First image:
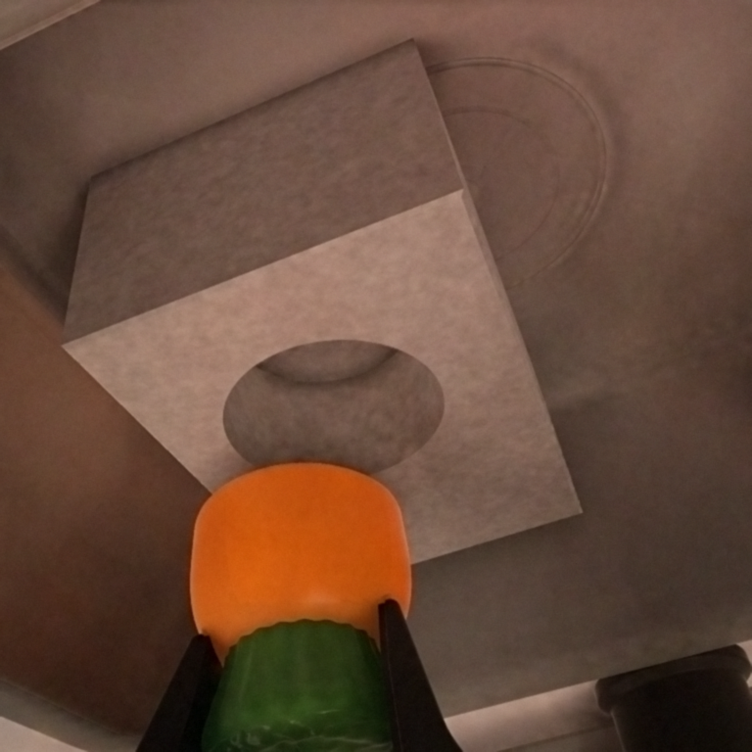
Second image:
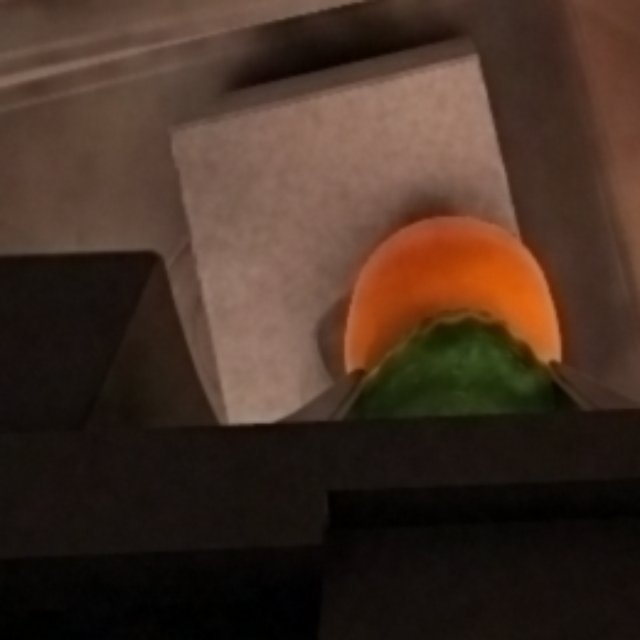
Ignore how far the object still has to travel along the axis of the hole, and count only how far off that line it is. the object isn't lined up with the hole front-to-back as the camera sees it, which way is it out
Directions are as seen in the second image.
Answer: forward, toward the camera
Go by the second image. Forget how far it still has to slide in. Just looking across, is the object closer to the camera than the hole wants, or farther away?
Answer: closer
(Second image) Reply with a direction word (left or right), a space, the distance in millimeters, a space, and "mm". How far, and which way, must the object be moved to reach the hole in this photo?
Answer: left 9.9 mm
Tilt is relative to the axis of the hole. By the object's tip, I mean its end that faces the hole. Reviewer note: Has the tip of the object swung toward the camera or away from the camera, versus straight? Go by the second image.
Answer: The tip has swung 3° toward the camera.
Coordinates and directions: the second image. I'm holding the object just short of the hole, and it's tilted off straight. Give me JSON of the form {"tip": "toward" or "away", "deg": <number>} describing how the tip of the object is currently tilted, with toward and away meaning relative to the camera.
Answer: {"tip": "toward", "deg": 3}
